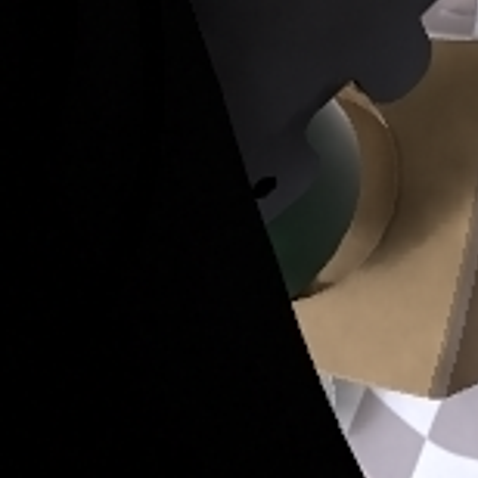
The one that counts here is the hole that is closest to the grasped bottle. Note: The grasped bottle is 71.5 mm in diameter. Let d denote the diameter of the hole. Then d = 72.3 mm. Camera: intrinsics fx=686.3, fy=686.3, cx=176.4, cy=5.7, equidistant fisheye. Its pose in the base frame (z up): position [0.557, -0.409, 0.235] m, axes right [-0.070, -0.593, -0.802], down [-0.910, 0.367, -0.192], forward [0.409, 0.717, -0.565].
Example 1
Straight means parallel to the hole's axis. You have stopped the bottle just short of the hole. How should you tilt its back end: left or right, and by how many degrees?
Right, 6°
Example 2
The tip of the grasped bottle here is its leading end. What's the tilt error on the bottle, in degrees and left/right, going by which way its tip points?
6° right
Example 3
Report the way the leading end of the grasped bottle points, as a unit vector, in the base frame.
[-0.35, 0.30, -0.88]
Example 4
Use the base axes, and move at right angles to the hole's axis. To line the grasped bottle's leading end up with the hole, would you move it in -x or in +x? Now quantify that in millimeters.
10.6 mm +x
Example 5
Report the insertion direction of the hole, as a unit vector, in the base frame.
[-0.21, 0.43, -0.88]
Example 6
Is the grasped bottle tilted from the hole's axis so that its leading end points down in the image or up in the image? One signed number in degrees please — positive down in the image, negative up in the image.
9
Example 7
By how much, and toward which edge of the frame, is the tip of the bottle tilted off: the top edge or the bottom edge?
9° toward the bottom edge
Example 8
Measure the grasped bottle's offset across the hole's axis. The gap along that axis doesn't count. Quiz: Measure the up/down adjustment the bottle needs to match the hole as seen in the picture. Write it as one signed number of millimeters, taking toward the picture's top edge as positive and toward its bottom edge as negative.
+10.7 mm
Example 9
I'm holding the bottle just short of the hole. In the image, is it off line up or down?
down
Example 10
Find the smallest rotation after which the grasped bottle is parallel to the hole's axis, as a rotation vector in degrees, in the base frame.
[6, -7, -5]
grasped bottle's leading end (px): (232, 194)
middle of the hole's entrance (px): (278, 183)
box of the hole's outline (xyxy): [170, 73, 398, 303]
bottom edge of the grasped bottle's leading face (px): (224, 326)
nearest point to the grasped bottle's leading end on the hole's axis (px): (244, 154)
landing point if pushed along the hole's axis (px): (267, 219)
